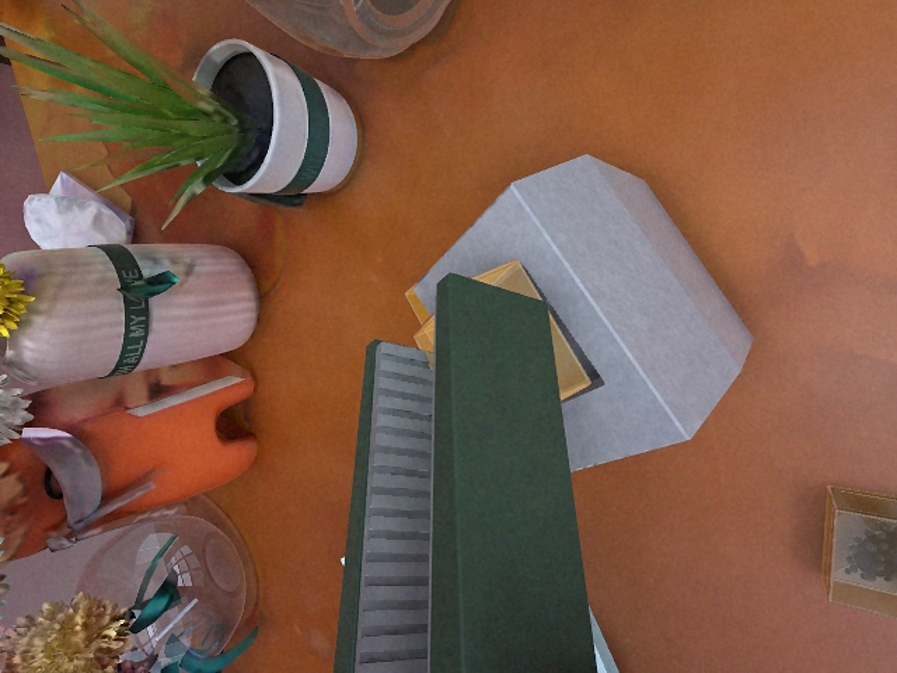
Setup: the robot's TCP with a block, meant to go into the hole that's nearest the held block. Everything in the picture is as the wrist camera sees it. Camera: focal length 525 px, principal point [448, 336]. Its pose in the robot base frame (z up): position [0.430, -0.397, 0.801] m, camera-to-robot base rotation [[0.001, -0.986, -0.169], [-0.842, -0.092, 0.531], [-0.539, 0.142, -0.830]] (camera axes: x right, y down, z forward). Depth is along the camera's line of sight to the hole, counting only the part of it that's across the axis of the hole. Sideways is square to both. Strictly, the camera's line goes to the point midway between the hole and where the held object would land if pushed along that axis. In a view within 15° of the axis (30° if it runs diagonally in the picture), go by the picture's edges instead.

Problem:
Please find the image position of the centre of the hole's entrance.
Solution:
[521, 347]
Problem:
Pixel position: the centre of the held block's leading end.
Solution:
[516, 346]
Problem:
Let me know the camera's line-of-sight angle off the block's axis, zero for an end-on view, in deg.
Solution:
47 degrees
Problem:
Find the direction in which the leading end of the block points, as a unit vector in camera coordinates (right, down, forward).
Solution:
[0.75, -0.27, 0.60]
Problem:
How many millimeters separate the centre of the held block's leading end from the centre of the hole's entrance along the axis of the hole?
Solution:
3 mm
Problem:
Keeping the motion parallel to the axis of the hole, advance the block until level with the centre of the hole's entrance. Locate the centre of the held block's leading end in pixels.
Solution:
[525, 340]
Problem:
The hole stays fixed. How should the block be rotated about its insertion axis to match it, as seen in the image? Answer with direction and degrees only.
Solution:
clockwise 3 degrees
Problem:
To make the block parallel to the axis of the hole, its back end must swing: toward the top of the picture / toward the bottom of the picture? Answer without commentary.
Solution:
Down
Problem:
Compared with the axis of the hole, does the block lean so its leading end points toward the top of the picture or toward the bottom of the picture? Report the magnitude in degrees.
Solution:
Down, 9 degrees
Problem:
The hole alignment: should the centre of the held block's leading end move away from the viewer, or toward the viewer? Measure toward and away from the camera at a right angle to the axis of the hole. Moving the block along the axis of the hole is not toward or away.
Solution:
Away
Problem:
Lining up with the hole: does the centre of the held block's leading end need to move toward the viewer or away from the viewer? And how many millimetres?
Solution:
Away, 2 mm
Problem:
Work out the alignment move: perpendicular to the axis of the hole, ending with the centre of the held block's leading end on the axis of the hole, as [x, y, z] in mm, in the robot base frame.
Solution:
[-2.0, 1.4, -1.0]
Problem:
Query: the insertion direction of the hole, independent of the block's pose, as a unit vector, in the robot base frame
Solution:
[0.30, -0.20, -0.93]
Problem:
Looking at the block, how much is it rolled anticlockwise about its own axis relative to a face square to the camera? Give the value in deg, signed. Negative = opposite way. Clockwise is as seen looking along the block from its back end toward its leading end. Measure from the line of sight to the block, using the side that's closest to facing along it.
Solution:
9
